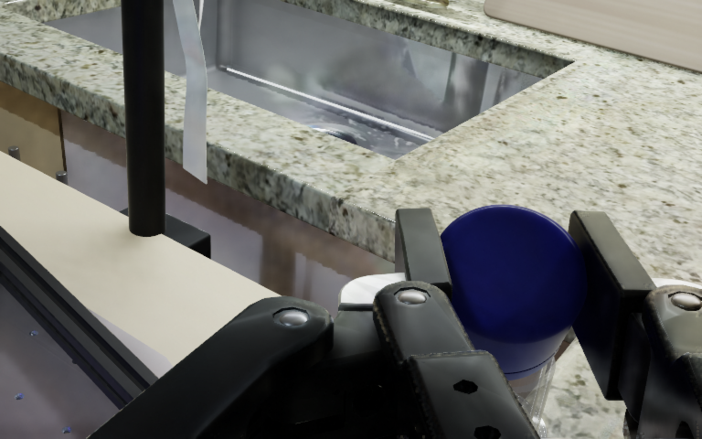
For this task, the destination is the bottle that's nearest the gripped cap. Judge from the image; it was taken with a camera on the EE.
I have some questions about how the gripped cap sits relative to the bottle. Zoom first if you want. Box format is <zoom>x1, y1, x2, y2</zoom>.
<zoom>360, 179, 620, 439</zoom>
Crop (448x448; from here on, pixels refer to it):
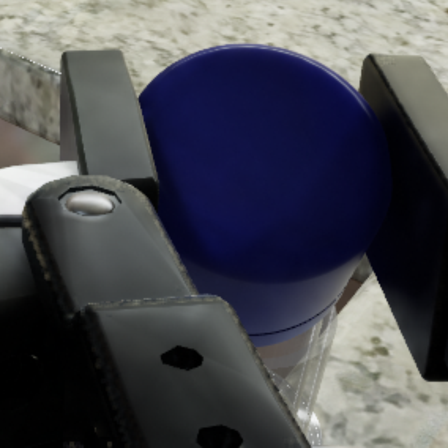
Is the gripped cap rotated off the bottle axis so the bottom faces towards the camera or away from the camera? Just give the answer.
away
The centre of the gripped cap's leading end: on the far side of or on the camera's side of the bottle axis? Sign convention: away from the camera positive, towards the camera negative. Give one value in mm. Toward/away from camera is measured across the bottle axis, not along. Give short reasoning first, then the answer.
Bottom at (229, 234), bottle at (235, 299)
Gap along the axis ≈ 8.3 mm
Pushed straight on, it lands at (218, 287)
Its miss has a component of 8.1 px away from the camera
Scale that way ≈ 4.85 px/mm
Offset = 8.1 / 4.85 = 1.7 mm
Final answer: +1.7
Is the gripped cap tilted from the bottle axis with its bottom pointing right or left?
left
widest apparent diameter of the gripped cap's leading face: 248 px
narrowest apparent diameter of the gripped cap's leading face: 214 px
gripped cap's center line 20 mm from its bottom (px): (258, 153)
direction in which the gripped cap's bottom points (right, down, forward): [-0.01, 0.55, 0.84]
